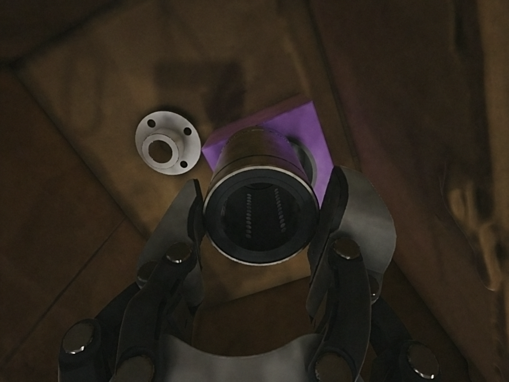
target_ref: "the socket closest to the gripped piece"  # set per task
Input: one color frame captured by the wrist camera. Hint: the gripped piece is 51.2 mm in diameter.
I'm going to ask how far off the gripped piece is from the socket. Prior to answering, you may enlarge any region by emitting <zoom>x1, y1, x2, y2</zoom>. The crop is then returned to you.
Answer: <zoom>130, 50, 320, 240</zoom>
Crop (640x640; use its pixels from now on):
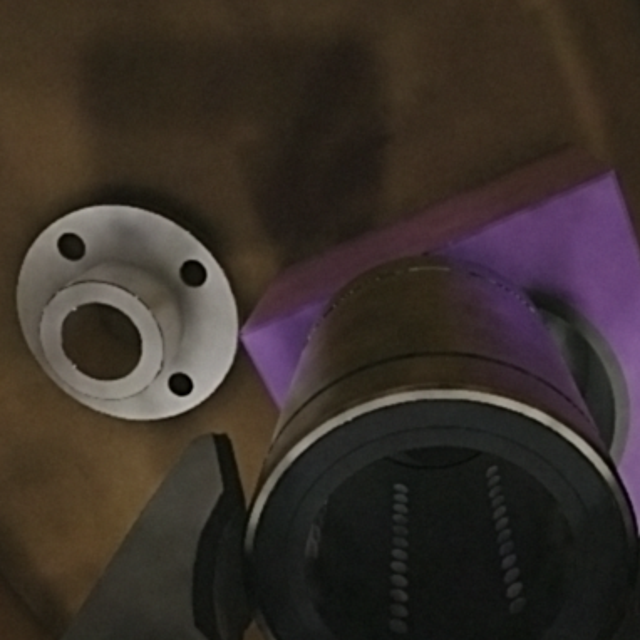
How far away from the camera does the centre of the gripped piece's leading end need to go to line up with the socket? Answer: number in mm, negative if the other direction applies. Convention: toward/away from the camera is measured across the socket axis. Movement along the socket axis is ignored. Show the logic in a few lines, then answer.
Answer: Leading end at (429,383), socket at (484,426)
Gap along the axis ≈ 2.2 mm
Pushed straight in, it lands at (429,379)
Its miss has a component of 51.8 px closer to the camera
Scale that way ≈ 4.59 px/mm
Offset = 51.8 / 4.59 = 11.3 mm
=> +11.3
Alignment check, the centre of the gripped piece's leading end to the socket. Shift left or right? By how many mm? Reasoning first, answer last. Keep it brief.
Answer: Leading end at (429,383), socket at (484,426)
Gap along the axis ≈ 2.2 mm
Pushed straight in, it lands at (429,379)
Its miss has a component of 50.4 px left
Scale that way ≈ 4.92 px/mm
Offset = 50.4 / 4.92 = 10.2 mm
=> Right, 10.2 mm
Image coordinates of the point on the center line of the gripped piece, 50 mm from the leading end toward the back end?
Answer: (436,500)
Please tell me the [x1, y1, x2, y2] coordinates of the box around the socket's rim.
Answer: [354, 298, 615, 539]
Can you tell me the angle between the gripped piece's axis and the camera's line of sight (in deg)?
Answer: 20°
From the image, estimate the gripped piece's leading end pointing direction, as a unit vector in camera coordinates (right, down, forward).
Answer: [-0.01, -0.44, 0.90]
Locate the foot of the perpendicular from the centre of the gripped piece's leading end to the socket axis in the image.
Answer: (484,430)
